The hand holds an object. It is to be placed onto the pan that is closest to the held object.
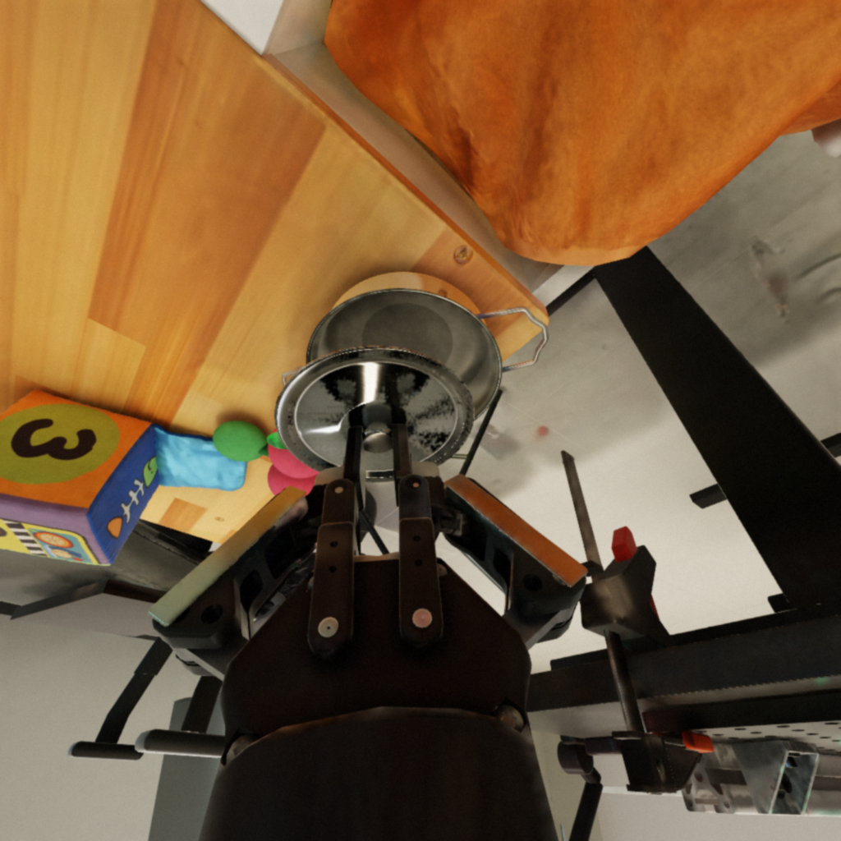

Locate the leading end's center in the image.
(377, 423)
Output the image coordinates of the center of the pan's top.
(404, 378)
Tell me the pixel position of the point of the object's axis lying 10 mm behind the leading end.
(377, 437)
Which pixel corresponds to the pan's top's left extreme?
(305, 365)
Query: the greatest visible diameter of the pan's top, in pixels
197 px
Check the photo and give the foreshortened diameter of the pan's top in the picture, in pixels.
151 px
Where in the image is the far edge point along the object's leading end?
(372, 478)
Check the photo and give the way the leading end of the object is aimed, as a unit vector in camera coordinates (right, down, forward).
[-0.09, -0.73, 0.68]
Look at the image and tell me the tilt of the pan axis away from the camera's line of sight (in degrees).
41°
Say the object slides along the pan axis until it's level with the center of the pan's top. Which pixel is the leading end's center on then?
(381, 398)
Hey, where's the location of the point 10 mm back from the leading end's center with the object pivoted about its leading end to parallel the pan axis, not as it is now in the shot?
(375, 437)
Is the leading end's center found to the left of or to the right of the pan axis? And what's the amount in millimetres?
Left, 10.8 mm
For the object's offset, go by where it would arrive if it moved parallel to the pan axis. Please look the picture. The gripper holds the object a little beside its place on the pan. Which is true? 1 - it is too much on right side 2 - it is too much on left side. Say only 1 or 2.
2
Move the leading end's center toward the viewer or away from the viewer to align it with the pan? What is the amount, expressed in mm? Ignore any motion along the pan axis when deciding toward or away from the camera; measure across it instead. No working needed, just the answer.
Toward, 16.4 mm
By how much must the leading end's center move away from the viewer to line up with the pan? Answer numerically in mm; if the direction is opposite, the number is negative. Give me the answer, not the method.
-16.4
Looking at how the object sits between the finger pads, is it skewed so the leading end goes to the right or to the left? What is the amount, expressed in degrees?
0°
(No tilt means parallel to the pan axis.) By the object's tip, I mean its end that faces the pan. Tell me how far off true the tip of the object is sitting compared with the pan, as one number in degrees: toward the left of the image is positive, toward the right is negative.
7°
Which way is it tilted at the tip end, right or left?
left
